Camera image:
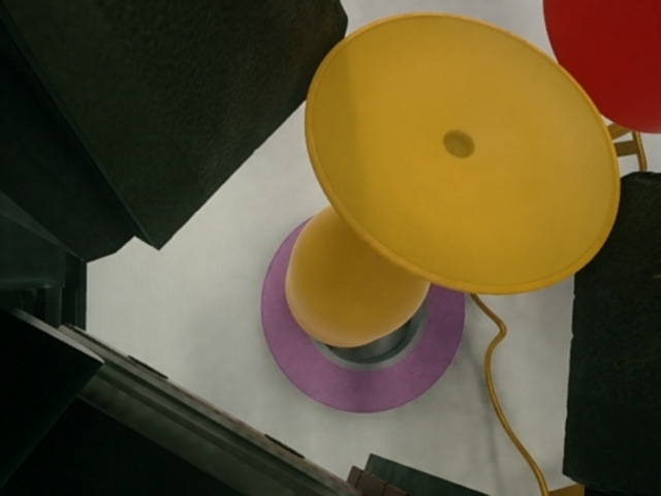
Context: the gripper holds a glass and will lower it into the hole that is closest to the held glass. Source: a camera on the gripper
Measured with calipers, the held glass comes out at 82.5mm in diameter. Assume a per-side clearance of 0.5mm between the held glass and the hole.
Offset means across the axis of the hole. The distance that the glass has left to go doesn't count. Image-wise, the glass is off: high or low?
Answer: High

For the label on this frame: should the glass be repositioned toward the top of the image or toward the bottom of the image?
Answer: Bottom

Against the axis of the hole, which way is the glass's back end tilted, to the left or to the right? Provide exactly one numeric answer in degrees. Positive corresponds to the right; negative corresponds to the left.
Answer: 2

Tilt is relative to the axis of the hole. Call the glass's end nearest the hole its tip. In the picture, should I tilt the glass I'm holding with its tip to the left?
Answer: No

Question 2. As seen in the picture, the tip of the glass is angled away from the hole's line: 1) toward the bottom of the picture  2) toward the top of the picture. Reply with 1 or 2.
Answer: 1

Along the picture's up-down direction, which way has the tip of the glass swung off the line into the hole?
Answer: Downward
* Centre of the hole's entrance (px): (366, 303)
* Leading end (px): (345, 285)
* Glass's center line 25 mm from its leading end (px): (352, 276)
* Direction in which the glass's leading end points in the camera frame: [-0.13, 0.32, 0.94]

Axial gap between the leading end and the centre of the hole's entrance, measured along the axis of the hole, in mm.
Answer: Unclear when looking along the axis: probably 2 to 27 mm. A look from the side would help.
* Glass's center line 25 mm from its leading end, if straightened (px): (350, 284)
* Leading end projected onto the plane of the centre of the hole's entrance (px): (343, 285)
